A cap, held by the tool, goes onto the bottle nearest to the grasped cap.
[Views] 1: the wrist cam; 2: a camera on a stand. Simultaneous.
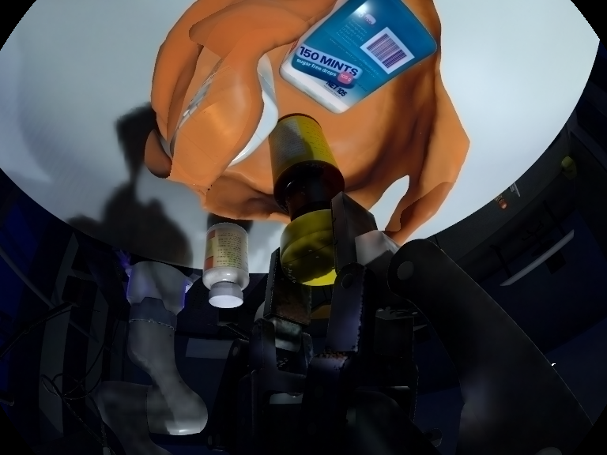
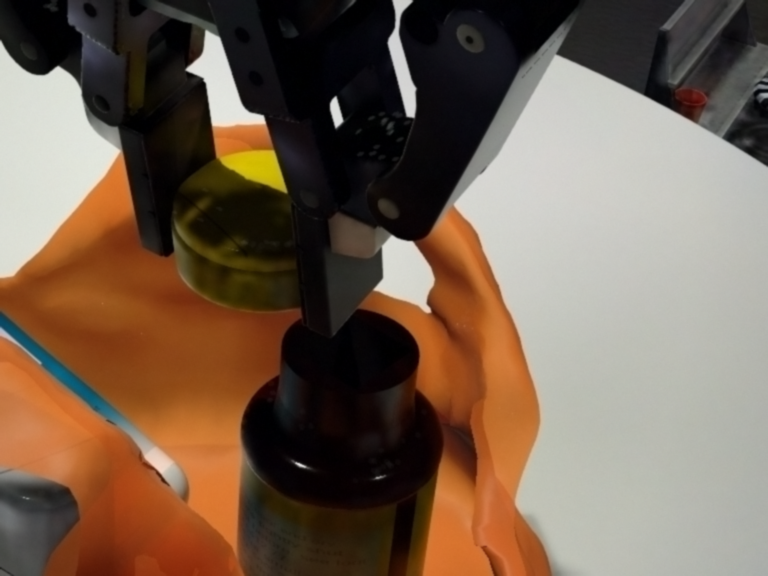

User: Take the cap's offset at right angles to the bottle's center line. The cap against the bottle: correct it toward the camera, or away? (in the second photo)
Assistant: away
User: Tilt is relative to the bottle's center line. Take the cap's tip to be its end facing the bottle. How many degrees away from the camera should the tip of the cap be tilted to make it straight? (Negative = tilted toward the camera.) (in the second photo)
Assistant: -3°
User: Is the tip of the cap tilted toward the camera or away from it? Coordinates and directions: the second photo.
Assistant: away
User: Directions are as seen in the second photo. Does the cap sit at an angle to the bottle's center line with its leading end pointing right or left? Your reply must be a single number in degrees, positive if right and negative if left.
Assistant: 2
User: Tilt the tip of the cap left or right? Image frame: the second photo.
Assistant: Left
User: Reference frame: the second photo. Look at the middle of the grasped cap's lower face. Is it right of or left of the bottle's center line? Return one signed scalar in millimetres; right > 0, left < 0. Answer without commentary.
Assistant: -21
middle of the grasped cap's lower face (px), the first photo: (322, 239)
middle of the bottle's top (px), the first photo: (316, 219)
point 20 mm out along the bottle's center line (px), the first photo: (323, 245)
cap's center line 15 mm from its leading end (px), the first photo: (327, 266)
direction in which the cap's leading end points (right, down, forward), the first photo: [-0.10, -0.75, 0.65]
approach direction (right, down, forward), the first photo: [-0.16, -0.78, 0.61]
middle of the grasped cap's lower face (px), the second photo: (266, 254)
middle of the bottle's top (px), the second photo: (350, 349)
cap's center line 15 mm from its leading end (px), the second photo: (266, 199)
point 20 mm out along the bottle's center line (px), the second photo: (357, 280)
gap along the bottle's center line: 30 mm
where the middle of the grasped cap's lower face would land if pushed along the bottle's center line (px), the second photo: (260, 360)
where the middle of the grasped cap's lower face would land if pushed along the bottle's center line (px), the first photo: (310, 195)
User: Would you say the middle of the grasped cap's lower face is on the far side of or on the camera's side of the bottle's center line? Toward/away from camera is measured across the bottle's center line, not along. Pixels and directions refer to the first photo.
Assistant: camera's side
